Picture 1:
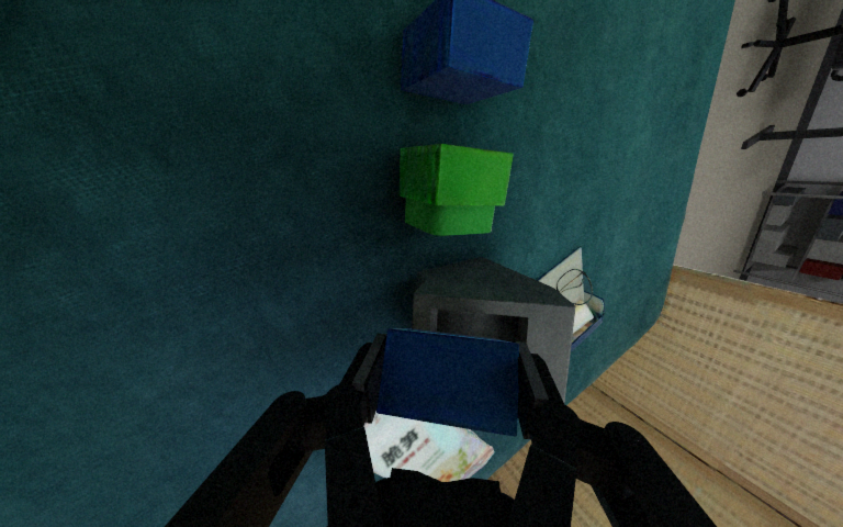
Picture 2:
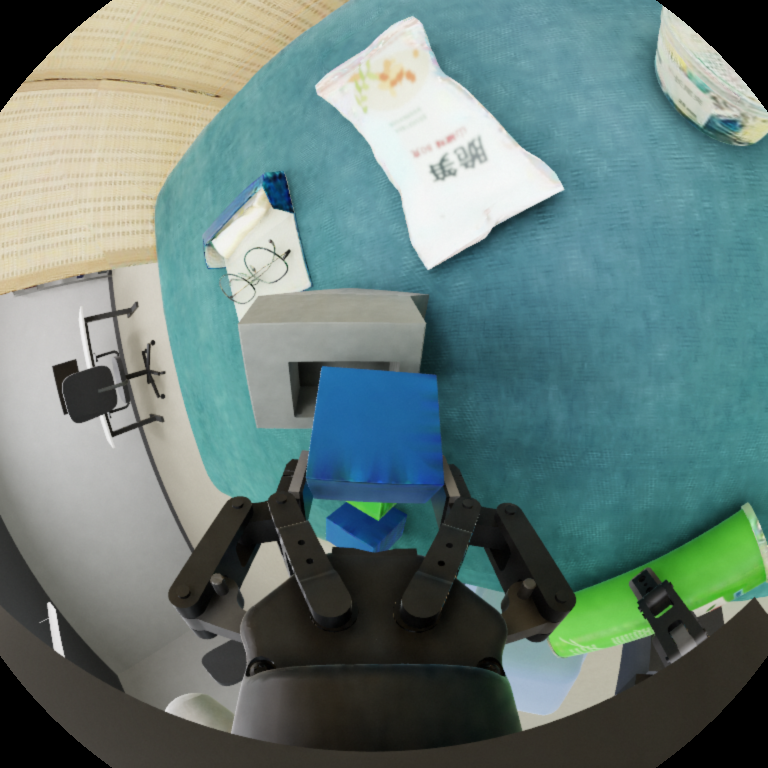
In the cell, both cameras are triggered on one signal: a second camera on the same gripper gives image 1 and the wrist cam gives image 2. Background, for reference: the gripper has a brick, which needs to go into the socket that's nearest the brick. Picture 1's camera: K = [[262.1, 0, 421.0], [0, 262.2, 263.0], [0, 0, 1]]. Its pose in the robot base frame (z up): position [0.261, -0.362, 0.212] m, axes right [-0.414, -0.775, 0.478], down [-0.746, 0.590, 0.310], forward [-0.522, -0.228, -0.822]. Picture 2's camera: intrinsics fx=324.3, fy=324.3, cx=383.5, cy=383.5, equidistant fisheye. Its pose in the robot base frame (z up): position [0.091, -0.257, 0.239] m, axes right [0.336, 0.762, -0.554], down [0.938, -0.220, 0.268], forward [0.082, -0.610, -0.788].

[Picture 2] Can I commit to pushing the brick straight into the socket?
Not yet. Swing the brick's tail end 7° right and 22° toward the camera, pivoting on its leading end. Shift the brick 20 mm left and 9 mm away from the camera. Then push it straight in.
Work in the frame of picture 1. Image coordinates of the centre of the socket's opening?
(476, 341)
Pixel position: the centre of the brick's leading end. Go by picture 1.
(447, 361)
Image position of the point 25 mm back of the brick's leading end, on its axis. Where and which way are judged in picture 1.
(446, 366)
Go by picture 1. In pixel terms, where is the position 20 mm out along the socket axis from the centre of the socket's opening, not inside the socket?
(475, 354)
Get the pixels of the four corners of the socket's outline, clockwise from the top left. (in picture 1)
(430, 308), (528, 317), (523, 375), (428, 363)
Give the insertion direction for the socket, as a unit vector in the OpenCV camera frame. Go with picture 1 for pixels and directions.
[0.21, -0.14, 0.97]
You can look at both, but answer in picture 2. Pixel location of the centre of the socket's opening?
(344, 390)
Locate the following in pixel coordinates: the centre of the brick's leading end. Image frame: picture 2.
(376, 389)
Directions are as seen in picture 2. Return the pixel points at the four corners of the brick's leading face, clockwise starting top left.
(321, 365), (437, 374), (422, 408), (324, 402)
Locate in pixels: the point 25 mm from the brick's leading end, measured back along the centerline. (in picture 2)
(375, 427)
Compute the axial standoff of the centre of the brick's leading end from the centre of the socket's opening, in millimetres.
14
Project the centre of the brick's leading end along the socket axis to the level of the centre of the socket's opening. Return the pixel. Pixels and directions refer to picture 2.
(374, 376)
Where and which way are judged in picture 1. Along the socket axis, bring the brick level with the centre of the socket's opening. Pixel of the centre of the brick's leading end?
(449, 352)
